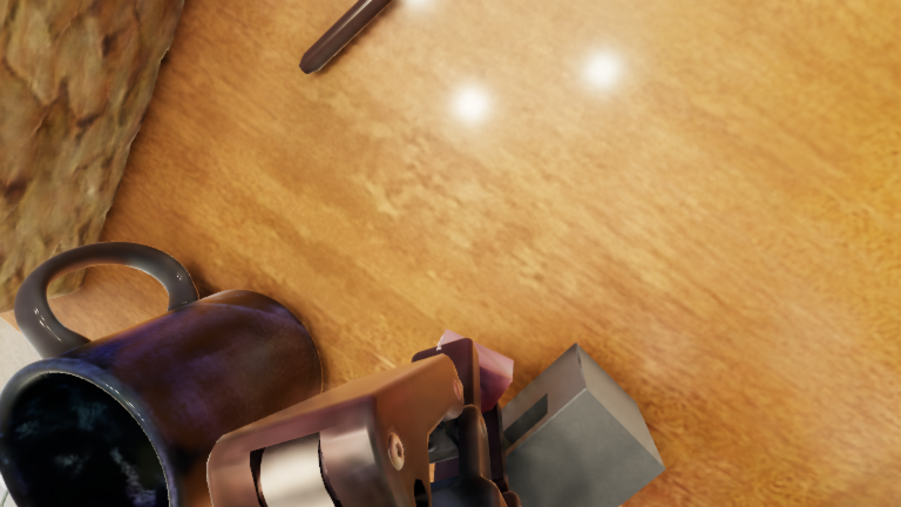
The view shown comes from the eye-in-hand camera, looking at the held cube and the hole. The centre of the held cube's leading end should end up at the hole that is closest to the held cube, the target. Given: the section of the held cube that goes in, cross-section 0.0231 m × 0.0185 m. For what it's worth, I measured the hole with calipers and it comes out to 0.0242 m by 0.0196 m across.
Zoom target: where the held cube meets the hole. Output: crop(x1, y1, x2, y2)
crop(440, 320, 590, 470)
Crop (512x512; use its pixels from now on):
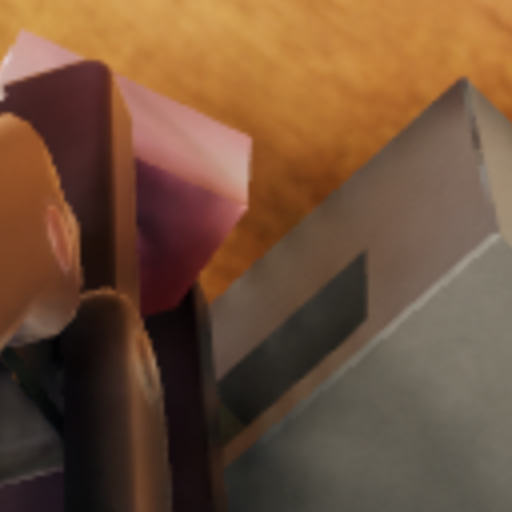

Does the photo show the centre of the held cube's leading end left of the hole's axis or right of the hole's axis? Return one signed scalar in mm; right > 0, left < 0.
0.1

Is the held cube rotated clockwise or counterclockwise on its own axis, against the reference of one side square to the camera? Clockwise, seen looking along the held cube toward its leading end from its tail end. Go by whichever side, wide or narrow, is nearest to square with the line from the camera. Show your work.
Across its leading end, its midline runs from [127, 341] to [249, 171]
Square to the camera, that would run from [128, 357] to [244, 160]
So it's rolled about 23° clockwise
Answer: clockwise

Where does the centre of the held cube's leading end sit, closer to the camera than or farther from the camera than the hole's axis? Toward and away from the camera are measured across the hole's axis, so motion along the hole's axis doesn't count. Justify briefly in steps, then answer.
Leading end at [187, 257], hole at [282, 357]
Gap along the axis ≈ 14.9 mm
Pushed straight in, it lands at [289, 363]
Its miss has a component of 9.1 px closer to the camera
Scale that way ≈ 2.69 px/mm
Offset = 9.1 / 2.69 = 3.4 mm
Answer: closer

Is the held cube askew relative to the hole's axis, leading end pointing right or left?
right

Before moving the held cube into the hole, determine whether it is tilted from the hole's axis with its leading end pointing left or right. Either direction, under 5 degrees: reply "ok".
right

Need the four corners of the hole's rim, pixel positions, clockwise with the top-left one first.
[208, 388], [366, 248], [367, 321], [193, 474]

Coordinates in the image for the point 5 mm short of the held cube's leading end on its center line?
[146, 231]

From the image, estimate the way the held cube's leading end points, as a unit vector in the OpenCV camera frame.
[0.84, 0.54, -0.02]

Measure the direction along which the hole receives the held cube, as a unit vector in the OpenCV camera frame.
[0.70, 0.71, -0.05]

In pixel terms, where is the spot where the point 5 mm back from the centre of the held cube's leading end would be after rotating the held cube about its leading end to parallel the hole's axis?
[153, 222]
